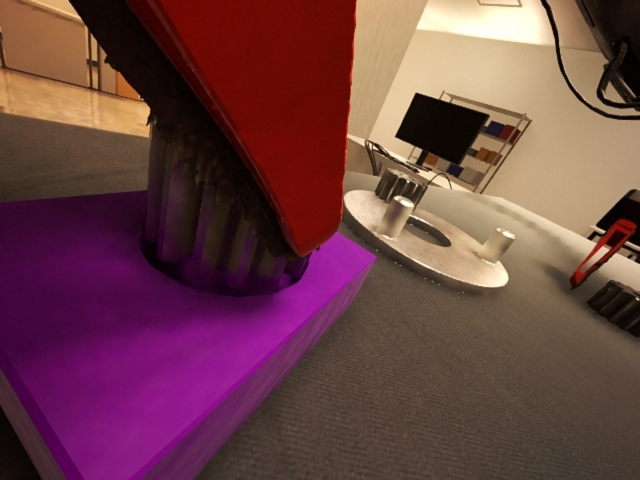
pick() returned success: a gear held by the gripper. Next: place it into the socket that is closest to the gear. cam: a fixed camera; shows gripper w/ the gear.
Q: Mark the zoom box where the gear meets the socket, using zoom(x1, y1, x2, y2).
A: zoom(10, 70, 370, 430)
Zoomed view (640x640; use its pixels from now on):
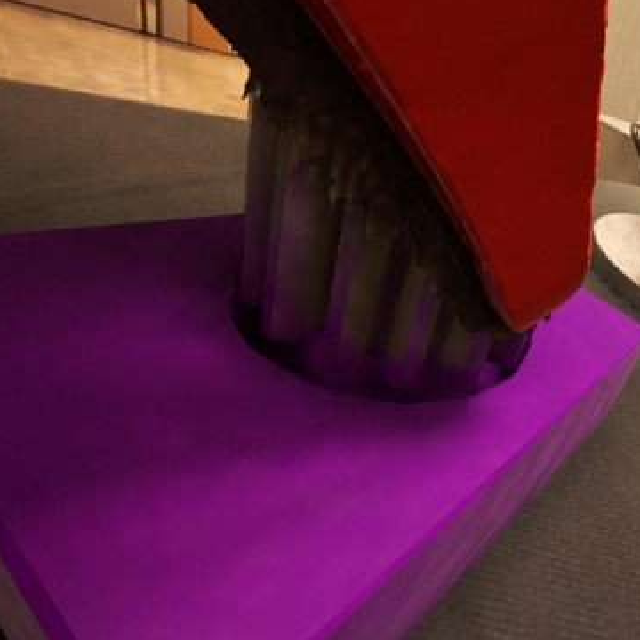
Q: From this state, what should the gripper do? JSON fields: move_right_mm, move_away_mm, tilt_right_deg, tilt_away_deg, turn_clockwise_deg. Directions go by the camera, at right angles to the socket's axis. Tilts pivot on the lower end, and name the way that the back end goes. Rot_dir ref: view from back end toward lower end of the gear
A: {"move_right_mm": -0.6, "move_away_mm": 2.1, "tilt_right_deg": 0, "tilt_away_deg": 0, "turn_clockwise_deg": 0}
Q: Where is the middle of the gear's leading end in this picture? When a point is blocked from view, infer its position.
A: (401,295)
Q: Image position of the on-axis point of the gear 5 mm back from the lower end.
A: (408,268)
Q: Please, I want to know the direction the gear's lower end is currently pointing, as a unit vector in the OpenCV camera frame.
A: [-0.35, 0.82, 0.45]
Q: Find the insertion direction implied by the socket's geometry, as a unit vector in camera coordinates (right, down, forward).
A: [-0.35, 0.82, 0.45]
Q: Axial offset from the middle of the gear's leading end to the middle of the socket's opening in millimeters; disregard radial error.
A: 2.5 mm
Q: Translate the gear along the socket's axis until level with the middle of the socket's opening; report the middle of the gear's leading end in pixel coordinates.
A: (398,308)
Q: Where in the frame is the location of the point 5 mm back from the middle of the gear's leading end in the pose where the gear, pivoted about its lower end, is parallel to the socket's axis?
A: (408,268)
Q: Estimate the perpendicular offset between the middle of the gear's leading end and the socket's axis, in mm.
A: 2.2 mm
